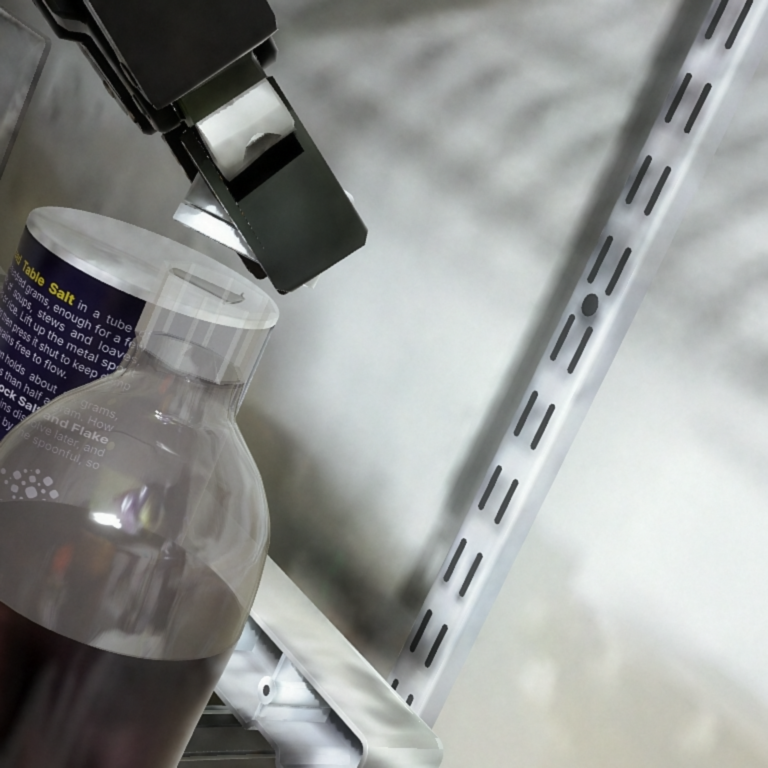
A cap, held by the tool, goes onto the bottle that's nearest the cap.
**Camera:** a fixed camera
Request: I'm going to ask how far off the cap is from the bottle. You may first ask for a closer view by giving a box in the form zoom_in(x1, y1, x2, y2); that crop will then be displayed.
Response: zoom_in(90, 190, 370, 470)
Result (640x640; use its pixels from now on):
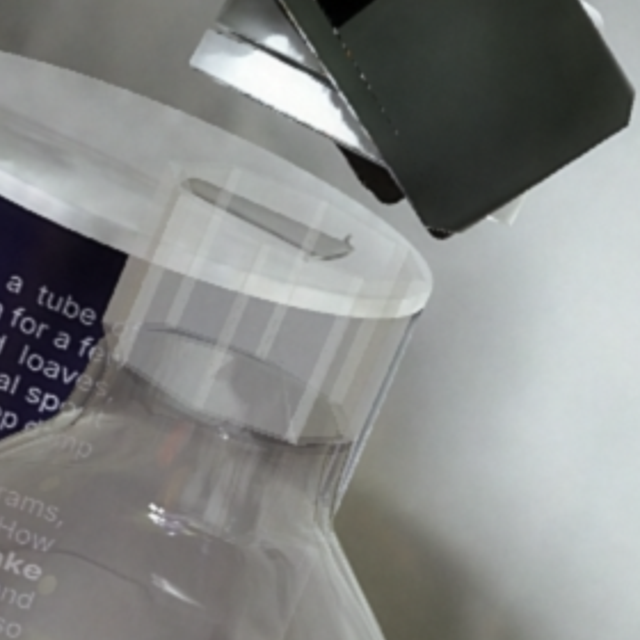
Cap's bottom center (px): [349, 148]
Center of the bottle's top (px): [297, 219]
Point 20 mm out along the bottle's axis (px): [379, 25]
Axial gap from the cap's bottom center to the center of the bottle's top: 12.3 mm
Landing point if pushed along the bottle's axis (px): [297, 271]
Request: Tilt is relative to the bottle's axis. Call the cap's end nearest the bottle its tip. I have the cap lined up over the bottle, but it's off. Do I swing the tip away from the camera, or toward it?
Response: Away from the camera.
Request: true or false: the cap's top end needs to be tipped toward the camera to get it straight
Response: true
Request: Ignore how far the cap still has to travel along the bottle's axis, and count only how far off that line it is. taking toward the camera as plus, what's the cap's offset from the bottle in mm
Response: +17.3 mm
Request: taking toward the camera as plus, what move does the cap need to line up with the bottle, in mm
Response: -17.3 mm
